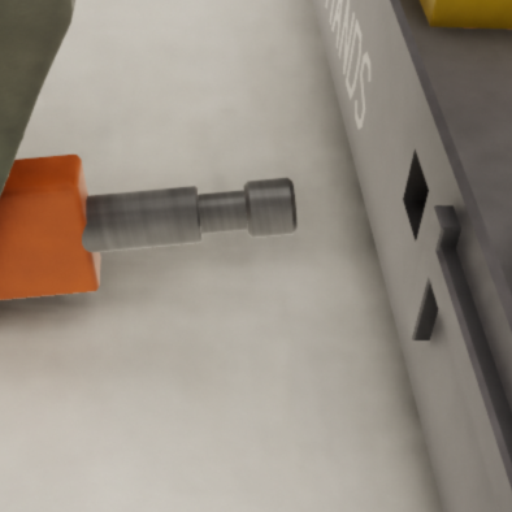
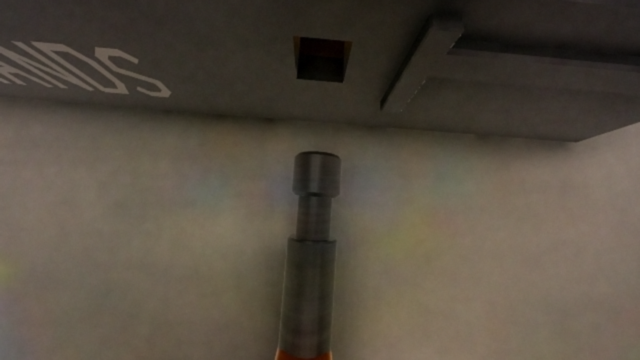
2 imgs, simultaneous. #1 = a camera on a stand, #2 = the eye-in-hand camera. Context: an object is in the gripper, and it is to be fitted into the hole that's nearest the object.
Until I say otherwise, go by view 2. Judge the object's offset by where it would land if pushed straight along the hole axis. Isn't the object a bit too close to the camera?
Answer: No
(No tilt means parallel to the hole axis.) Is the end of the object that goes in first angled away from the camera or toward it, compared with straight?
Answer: toward
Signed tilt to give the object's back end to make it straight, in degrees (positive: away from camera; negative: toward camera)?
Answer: -7°
